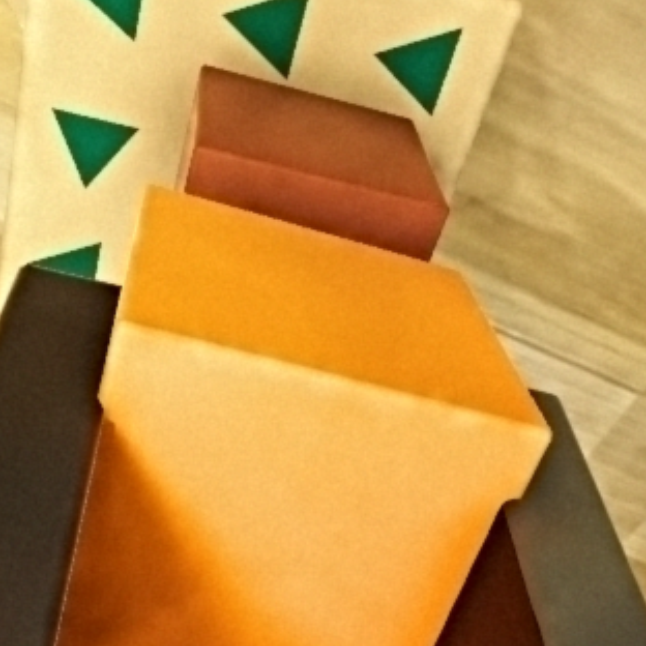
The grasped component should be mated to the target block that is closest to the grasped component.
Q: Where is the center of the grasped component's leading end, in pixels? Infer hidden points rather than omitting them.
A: [261, 370]

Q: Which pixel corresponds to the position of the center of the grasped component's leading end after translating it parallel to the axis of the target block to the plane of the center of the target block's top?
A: [256, 253]

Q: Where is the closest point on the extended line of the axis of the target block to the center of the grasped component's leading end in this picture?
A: [303, 410]

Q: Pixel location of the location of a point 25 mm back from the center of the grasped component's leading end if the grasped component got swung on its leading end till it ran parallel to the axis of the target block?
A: [271, 588]

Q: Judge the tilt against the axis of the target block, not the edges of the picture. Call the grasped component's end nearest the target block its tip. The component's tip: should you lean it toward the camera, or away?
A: toward

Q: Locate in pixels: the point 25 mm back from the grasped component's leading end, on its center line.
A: [277, 556]

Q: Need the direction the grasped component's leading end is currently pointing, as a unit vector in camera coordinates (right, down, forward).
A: [-0.04, -0.52, 0.85]

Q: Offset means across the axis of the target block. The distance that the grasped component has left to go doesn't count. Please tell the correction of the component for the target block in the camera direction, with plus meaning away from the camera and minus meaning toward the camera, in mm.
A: +4.3 mm

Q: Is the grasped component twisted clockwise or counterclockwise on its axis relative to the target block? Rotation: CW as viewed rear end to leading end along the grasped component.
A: Clockwise

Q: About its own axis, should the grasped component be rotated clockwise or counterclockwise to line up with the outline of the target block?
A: Counterclockwise

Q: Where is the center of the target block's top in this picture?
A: [291, 289]

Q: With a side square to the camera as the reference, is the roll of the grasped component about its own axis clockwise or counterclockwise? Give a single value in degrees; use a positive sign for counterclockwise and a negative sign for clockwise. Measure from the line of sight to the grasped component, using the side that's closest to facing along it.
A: -21

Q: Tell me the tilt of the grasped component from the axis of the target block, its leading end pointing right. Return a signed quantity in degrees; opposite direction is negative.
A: -1

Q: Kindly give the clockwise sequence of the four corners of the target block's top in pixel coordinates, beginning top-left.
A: [193, 142], [454, 207], [371, 411], [143, 364]

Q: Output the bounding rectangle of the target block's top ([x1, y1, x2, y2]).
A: [143, 142, 454, 411]

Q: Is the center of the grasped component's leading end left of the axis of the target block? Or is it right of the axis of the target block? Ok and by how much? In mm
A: Left, 3.2 mm

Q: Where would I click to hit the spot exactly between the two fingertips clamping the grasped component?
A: [257, 457]

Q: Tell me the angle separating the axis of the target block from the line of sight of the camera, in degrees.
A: 28°
